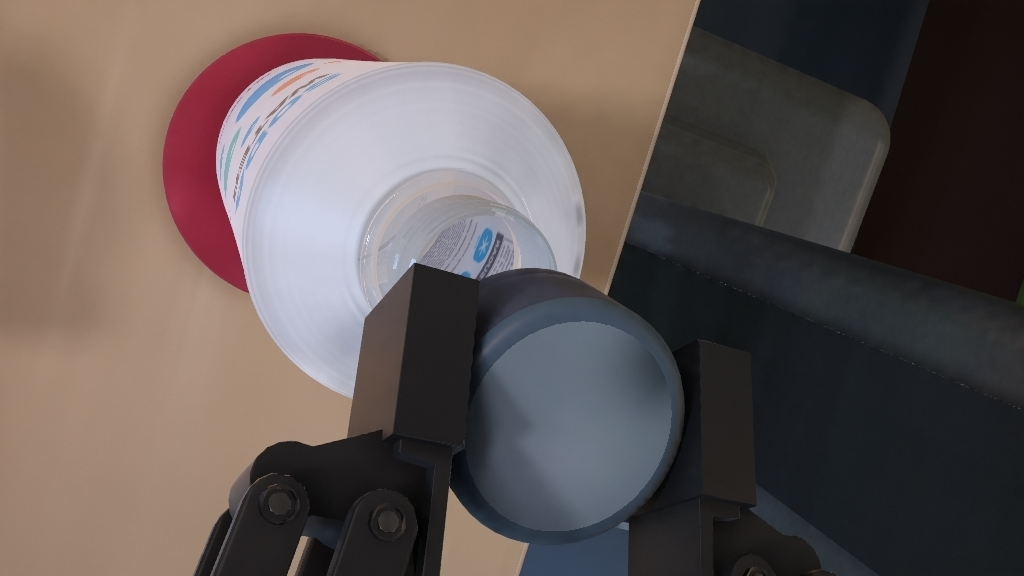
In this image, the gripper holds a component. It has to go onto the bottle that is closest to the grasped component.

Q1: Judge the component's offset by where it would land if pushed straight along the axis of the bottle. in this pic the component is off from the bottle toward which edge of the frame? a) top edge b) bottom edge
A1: b
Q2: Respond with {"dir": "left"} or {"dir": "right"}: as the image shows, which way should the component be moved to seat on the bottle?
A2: {"dir": "right"}
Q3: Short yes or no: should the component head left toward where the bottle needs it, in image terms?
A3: No
